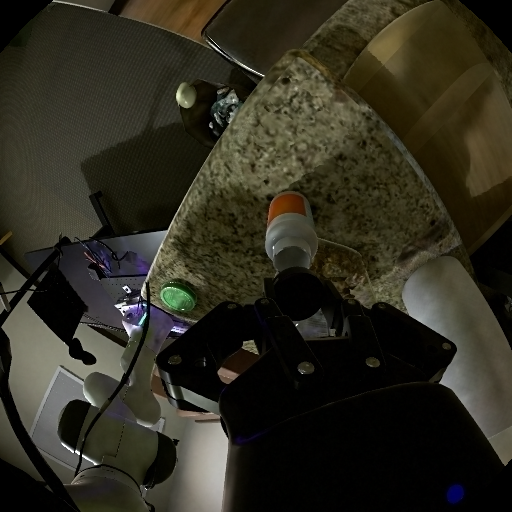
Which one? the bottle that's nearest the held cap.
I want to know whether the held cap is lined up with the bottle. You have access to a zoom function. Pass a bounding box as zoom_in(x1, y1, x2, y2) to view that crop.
zoom_in(220, 210, 340, 330)
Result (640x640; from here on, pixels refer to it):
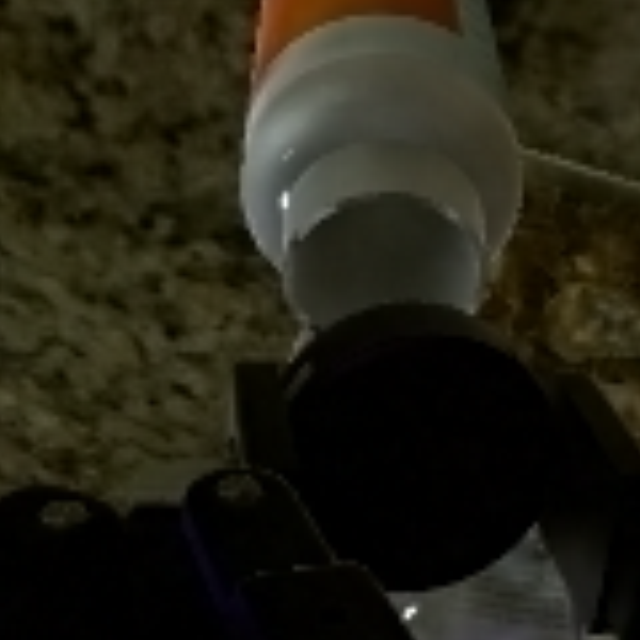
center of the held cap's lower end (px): [400, 427]
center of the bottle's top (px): [385, 277]
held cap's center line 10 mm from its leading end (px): [413, 460]
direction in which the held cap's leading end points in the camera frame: [-0.03, -0.31, 0.95]
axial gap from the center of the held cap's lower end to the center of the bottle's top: 30 mm
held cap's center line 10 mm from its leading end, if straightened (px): [401, 480]
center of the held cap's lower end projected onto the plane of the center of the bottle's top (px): [396, 292]
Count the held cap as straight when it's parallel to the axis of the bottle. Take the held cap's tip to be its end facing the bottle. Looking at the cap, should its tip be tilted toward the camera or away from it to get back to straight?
toward
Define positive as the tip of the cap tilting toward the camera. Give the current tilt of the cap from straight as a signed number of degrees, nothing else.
-19
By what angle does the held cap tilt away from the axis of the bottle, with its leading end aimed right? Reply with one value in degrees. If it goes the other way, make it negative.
-10
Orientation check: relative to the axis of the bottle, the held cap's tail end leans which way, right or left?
right
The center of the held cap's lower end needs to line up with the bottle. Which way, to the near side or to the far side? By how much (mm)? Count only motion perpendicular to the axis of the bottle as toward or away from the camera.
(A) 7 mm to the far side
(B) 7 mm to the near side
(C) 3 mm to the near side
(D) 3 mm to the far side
C
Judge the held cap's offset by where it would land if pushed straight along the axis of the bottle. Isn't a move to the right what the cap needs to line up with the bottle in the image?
No
